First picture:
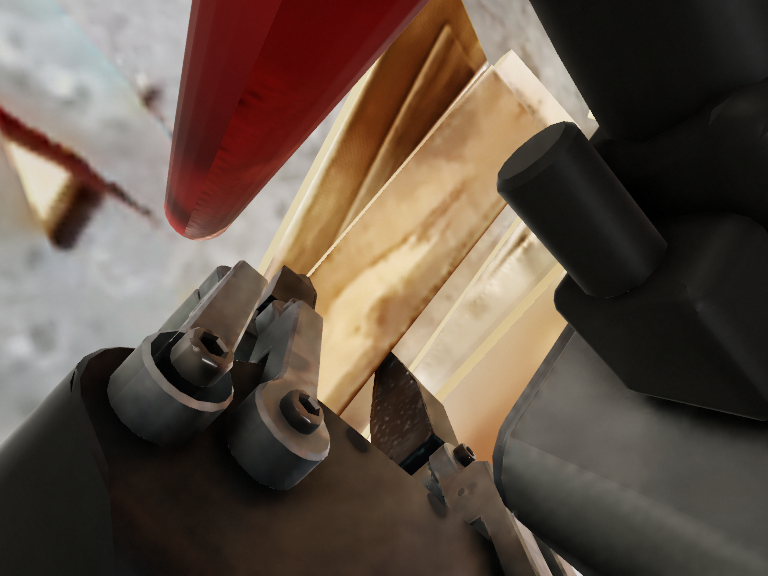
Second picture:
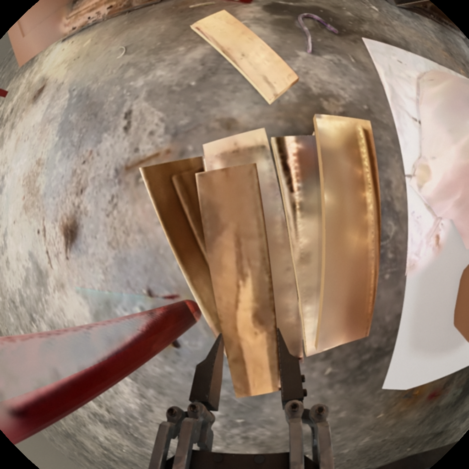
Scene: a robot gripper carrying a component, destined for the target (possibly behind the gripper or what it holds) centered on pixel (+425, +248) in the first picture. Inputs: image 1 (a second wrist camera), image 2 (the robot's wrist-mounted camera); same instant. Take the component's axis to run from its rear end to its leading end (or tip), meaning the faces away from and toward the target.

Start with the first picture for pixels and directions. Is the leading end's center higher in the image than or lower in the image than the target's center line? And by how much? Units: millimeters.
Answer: lower, 5.4 mm
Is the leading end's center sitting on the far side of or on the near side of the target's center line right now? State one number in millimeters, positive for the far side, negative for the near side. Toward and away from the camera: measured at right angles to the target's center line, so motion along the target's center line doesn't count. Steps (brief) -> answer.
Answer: Leading end at (388, 267), target at (425, 248)
Gap along the axis ≈ 11.3 mm
Pushed straight on, it lands at (377, 269)
Its miss has a component of 50.4 px to the near side
Scale that way ≈ 2.16 px/mm
Offset = 50.4 / 2.16 = 23.3 mm
Answer: -23.3
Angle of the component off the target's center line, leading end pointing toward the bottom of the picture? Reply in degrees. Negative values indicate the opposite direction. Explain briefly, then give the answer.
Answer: Leading end at (388, 267)
10 mm back along its center line: (399, 265)
If it were straight, that would be at (398, 266)
The difference has a component of 0.7 px toward the top of the picture
At about 2.71 px/mm, that's 0.7 / 2.71 = 0.3 mm
Its rear end leans asin(0.3 / 10) = 2° that way, so its leading end points toward the bottom of the picture
Answer: 2
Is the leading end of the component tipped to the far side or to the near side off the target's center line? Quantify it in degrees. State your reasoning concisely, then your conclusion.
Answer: If it were straight, the component would be seen about 23° from end-on
It's seen about 24° from end-on
Its rear end leans 24 - 23 = 1° to the far side, so its leading end points to the near side
Answer: near side, 1°
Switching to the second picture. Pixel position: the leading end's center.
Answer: (247, 295)
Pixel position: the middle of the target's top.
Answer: (257, 262)
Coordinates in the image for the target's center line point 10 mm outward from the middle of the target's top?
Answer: (256, 265)
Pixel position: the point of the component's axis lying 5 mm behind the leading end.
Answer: (246, 297)
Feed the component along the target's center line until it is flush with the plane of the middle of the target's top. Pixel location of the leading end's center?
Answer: (248, 291)
